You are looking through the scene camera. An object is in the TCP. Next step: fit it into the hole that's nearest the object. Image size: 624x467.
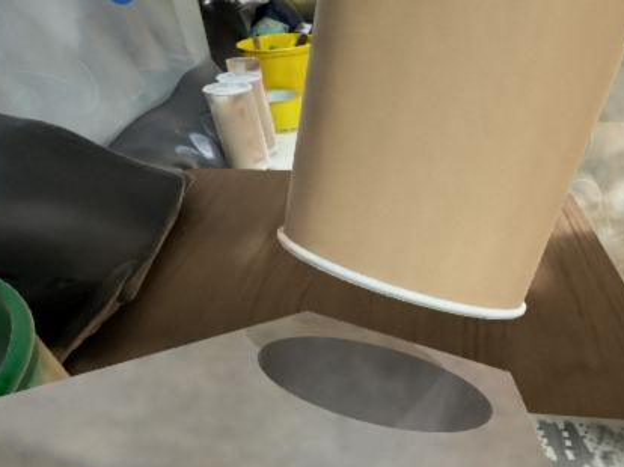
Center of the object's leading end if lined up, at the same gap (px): [408, 272]
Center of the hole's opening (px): [381, 375]

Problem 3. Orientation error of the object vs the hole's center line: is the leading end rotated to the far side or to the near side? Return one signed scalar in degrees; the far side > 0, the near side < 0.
+7

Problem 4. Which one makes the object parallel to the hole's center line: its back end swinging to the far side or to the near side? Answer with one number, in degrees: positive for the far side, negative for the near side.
+7
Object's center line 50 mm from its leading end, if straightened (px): [461, 62]
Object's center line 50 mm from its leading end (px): [470, 52]
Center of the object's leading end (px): [405, 271]
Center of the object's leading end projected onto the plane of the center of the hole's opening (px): [378, 374]

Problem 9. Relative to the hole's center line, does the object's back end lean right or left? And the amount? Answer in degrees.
Right, 2°

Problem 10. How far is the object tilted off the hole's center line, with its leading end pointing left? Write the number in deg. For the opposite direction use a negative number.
+2

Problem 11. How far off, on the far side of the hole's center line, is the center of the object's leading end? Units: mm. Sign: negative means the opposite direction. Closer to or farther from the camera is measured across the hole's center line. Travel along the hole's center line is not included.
-0.1

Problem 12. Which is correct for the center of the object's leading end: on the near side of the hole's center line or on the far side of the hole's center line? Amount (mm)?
Near side, 0.1 mm
